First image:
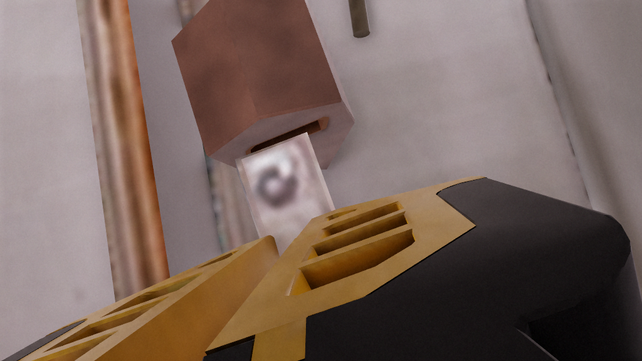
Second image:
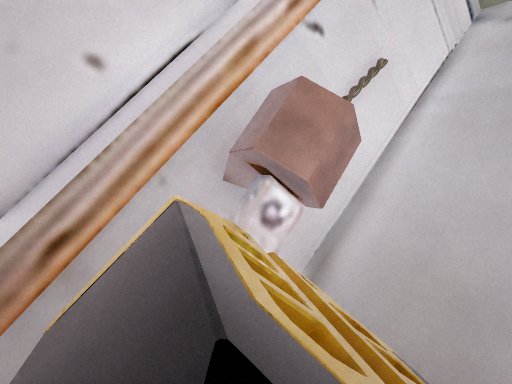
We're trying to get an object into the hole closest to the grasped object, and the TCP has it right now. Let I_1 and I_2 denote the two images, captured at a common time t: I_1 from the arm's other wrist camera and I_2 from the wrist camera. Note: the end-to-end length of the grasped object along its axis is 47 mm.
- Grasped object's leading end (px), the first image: (268,147)
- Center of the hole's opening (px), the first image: (285,138)
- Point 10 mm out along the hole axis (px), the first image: (300,182)
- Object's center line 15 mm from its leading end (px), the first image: (294,221)
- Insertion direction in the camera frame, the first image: [-0.33, -0.92, 0.20]
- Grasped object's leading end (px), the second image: (284,189)
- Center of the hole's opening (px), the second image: (274,180)
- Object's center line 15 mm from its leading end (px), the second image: (255,235)
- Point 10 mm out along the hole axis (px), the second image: (257,207)
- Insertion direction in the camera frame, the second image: [0.52, -0.82, 0.24]
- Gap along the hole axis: 4 mm
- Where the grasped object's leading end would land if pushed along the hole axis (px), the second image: (291,177)
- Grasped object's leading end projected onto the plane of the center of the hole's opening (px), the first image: (262,129)
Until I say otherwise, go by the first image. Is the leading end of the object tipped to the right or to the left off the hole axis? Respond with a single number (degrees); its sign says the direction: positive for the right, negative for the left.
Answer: -1
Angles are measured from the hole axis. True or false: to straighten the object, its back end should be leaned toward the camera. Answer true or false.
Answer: true
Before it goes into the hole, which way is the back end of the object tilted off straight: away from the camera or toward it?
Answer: The back end is tilted 2° away from the camera.
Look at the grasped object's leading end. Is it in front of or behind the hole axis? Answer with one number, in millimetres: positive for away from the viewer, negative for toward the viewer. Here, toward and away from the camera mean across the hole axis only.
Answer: -11
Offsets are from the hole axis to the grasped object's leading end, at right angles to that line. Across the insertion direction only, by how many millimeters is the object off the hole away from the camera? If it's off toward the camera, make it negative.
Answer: -11 mm
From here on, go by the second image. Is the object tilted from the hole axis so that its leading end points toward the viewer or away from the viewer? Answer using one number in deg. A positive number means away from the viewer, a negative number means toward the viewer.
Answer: -2
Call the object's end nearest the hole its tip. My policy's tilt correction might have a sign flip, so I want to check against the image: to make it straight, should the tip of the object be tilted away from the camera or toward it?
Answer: The tip should be tilted away from the camera.
